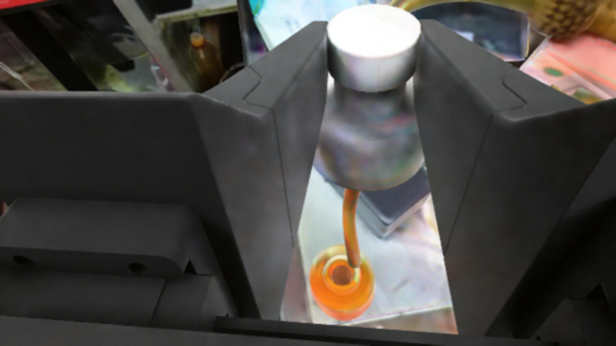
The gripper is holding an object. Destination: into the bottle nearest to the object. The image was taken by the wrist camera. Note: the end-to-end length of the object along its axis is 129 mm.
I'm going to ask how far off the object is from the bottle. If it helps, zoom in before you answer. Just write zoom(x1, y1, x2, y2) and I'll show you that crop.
zoom(310, 220, 410, 320)
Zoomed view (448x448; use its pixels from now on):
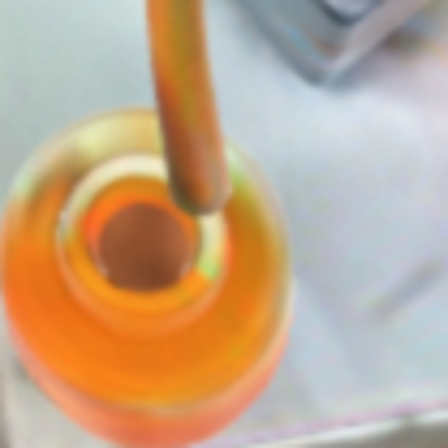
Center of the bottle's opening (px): [142, 231]
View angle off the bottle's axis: 8 degrees

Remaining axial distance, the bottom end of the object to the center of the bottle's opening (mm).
Hard to tell when looking along the axis: about 23 to 47 mm. A side view would settle it.
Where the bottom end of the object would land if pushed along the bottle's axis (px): [193, 236]
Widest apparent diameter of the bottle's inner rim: 118 px
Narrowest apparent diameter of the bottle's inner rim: 112 px

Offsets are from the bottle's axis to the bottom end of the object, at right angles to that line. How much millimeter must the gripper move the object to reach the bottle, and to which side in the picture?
6.5 mm to the left

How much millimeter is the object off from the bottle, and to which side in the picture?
6.5 mm to the right

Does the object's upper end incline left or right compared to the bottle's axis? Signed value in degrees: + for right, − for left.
1
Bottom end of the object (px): [199, 192]

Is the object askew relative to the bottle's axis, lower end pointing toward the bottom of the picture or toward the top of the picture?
Down

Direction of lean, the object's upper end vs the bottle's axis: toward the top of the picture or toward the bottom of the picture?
Up
